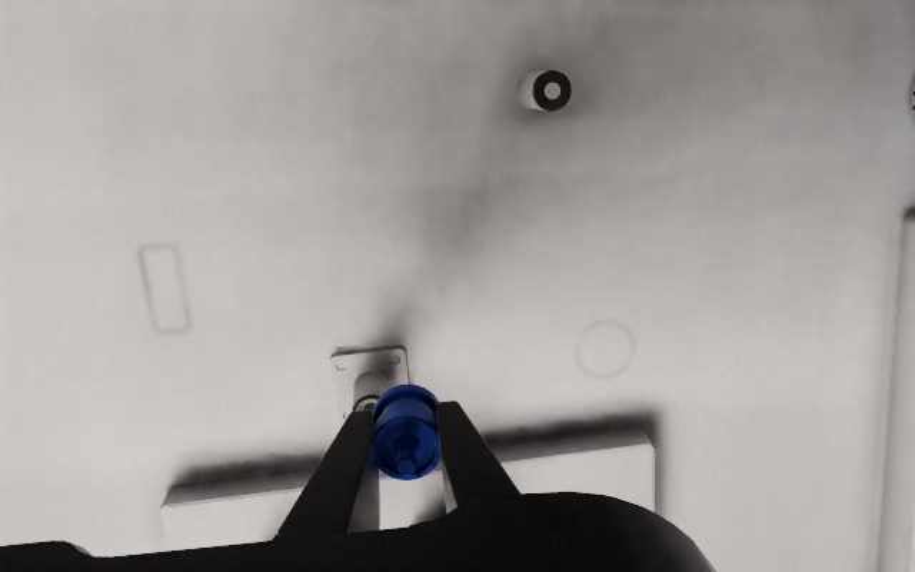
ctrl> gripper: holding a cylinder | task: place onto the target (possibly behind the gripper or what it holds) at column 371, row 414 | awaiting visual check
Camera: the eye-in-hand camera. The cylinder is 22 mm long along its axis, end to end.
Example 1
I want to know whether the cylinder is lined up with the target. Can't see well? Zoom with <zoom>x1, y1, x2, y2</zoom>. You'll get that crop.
<zoom>330, 340, 500, 510</zoom>
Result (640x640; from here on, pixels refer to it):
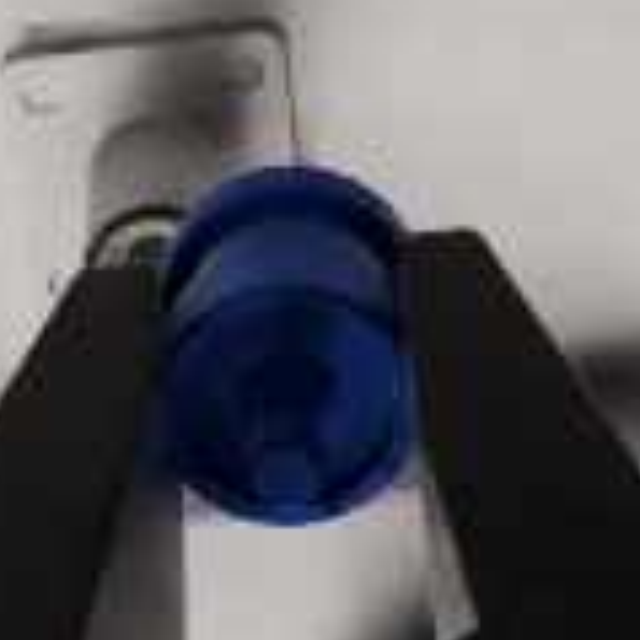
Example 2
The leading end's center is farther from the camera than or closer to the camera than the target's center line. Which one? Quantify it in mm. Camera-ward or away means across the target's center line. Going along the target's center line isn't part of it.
Closer, 1.9 mm
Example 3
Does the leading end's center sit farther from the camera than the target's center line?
No
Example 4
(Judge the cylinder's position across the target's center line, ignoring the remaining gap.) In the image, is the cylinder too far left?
No
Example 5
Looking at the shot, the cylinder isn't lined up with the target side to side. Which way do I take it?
Left
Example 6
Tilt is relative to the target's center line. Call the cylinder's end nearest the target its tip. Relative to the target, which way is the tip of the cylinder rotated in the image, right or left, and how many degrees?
Right, 3 degrees
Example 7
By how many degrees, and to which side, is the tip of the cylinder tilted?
3° to the right
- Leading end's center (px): (292, 284)
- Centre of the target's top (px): (155, 277)
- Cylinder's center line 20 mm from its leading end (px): (286, 458)
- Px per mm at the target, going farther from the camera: 16.2
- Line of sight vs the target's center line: 24 degrees
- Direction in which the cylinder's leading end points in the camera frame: [-0.05, -0.25, 0.97]
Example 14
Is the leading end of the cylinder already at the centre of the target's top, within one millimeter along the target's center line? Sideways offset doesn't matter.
No
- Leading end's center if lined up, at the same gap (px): (155, 327)
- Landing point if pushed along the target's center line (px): (286, 237)
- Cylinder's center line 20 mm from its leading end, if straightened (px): (310, 457)
